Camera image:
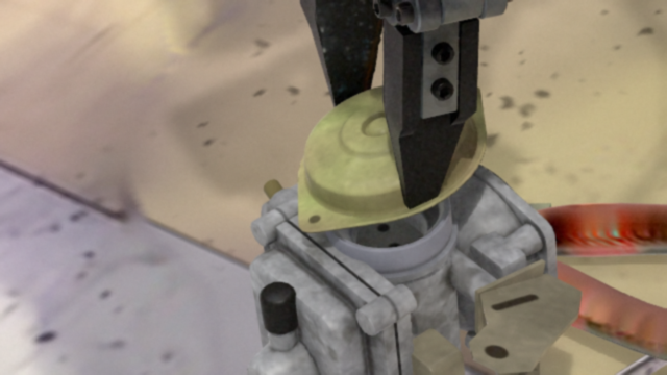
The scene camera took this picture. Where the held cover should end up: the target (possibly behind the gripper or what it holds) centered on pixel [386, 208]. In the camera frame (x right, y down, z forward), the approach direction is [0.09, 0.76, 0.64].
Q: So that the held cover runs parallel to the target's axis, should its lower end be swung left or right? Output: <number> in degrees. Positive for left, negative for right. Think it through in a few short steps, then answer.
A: Lower end at (391, 157)
10 mm back along its center line: (381, 129)
If it were straight, that would be at (389, 128)
The difference has a component of 7.4 px left
At about 3.78 px/mm, that's 7.4 / 3.78 = 2.0 mm
Its upper end leans asin(2.0 / 10) = 12° that way, so its lower end points right
So: 12

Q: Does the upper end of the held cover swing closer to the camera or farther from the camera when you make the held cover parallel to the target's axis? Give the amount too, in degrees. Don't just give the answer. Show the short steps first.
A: Lower end at (391, 157)
10 mm back along its center line: (381, 129)
If it were straight, that would be at (389, 128)
The difference has a component of 0.5 px farther from the camera
At about 2.35 px/mm, that's 0.5 / 2.35 = 0.2 mm
Its upper end leans asin(0.2 / 10) = 1° that way, so its lower end points closer to the camera
So: 1 degree closer

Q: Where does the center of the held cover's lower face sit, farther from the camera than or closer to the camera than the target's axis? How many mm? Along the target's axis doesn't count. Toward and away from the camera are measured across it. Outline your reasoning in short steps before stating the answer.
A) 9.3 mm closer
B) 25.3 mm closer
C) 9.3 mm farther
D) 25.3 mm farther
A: Lower end at (391, 157), target at (386, 208)
Gap along the axis ≈ 9.5 mm
Pushed straight on, it lands at (394, 184)
Its miss has a component of 22.5 px farther from the camera
Scale that way ≈ 2.41 px/mm
Offset = 22.5 / 2.41 = 9.3 mm
So: C

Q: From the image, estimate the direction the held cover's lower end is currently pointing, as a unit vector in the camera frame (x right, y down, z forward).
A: [0.29, 0.74, 0.61]
